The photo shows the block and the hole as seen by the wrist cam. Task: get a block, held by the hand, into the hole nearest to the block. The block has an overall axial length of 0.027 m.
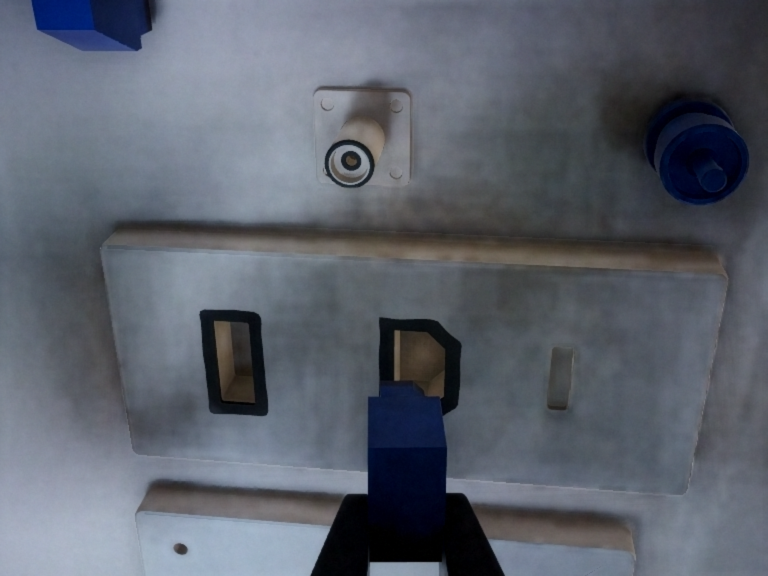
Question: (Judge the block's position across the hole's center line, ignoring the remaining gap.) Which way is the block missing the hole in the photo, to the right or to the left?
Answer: It's missing it to the left.

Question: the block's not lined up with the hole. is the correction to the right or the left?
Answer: to the right

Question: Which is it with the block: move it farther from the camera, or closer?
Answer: Move it closer to the camera, 2.9 mm.

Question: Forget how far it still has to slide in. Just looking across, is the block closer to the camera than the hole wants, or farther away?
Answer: farther away

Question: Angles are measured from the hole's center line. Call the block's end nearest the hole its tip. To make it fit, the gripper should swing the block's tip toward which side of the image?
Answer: Right

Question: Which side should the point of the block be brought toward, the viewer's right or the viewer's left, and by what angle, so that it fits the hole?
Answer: The viewer's right, 6°

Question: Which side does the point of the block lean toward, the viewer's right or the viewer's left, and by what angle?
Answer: The viewer's left, 6°

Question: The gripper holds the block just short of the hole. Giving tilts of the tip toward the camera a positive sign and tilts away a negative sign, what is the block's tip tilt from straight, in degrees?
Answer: -7°

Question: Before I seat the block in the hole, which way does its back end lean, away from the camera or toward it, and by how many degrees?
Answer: Toward the camera, by 7 degrees.

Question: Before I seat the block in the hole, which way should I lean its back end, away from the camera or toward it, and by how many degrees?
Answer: Away from the camera, by 7 degrees.
